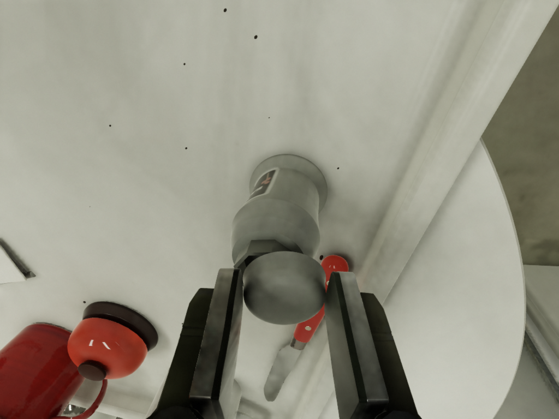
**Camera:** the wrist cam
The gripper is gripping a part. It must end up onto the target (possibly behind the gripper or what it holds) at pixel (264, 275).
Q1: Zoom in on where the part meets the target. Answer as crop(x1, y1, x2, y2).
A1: crop(200, 200, 370, 370)
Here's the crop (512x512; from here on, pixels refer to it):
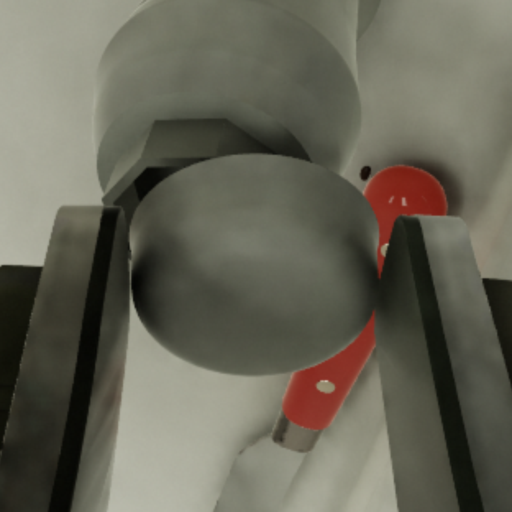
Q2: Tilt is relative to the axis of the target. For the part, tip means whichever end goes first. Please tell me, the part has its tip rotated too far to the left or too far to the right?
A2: Too far to the left.
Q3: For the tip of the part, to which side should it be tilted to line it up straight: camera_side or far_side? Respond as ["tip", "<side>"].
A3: ["tip", "far_side"]
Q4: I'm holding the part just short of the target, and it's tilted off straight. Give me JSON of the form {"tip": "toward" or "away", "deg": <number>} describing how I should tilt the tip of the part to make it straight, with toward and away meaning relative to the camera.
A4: {"tip": "away", "deg": 3}
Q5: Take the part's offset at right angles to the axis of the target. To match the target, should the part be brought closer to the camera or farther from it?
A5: Farther
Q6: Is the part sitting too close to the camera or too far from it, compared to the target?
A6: Too close
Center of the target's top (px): (193, 226)
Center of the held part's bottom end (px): (254, 242)
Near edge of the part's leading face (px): (279, 155)
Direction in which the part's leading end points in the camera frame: [0.00, -0.60, 0.80]
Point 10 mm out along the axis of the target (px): (175, 289)
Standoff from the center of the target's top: 3.2 mm
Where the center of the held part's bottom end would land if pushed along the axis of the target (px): (257, 223)
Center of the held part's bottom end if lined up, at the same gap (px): (188, 245)
